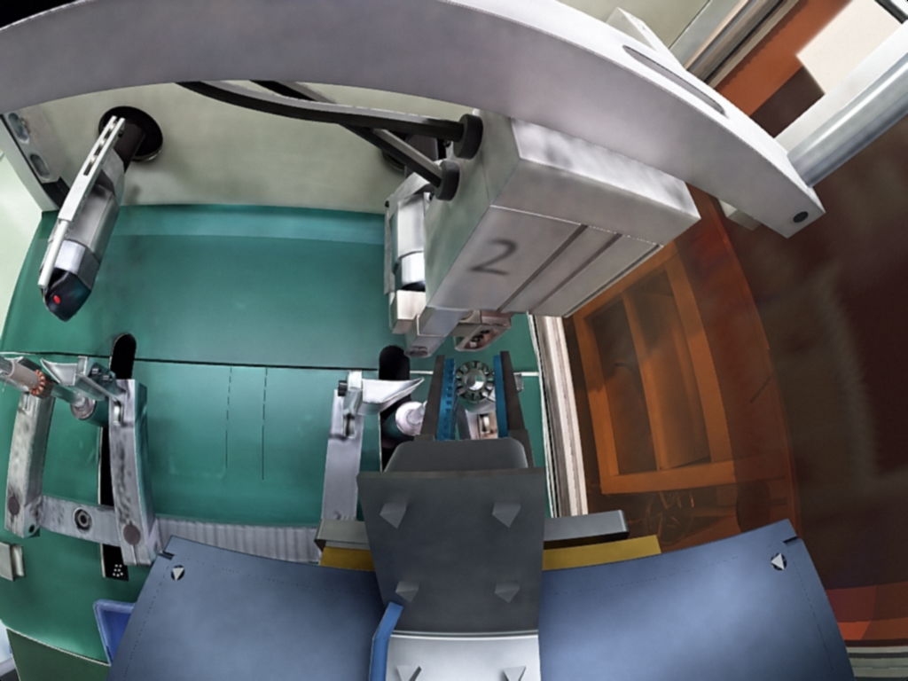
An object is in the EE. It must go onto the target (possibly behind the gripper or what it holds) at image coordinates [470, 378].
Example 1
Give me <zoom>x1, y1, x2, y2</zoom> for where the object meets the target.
<zoom>430, 330, 530, 430</zoom>
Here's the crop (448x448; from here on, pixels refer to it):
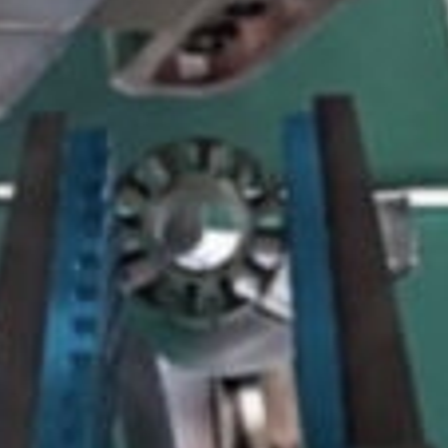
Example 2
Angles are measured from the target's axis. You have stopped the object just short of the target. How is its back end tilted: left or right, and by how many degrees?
Left, 23°
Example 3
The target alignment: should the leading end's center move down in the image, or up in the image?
up
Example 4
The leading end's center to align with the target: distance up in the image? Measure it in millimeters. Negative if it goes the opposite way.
4
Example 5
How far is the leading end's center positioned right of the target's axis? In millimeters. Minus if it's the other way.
0
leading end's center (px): (201, 242)
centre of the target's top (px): (178, 218)
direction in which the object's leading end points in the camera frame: [0.08, 0.25, 0.96]
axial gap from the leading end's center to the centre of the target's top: 5 mm
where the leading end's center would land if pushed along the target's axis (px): (183, 254)
